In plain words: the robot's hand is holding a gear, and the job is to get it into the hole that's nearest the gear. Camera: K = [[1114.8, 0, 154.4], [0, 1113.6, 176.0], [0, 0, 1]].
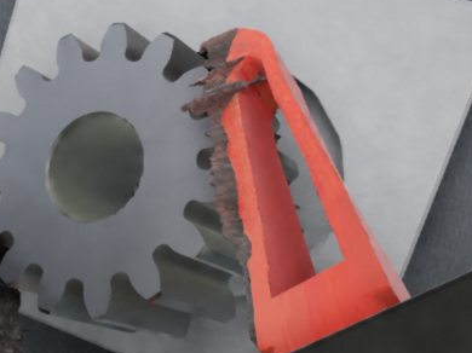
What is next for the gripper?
Tilt the gear's rear end 13° to the right and 22° toward the bottom of the picture, pivoting on its leading end. Then push it straight in.
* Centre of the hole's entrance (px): (218, 174)
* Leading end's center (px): (173, 204)
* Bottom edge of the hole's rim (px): (217, 296)
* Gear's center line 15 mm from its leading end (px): (128, 183)
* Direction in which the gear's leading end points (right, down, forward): [0.45, 0.23, 0.86]
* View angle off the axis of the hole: 15°
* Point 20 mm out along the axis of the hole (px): (194, 193)
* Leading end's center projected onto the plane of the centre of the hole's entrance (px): (218, 170)
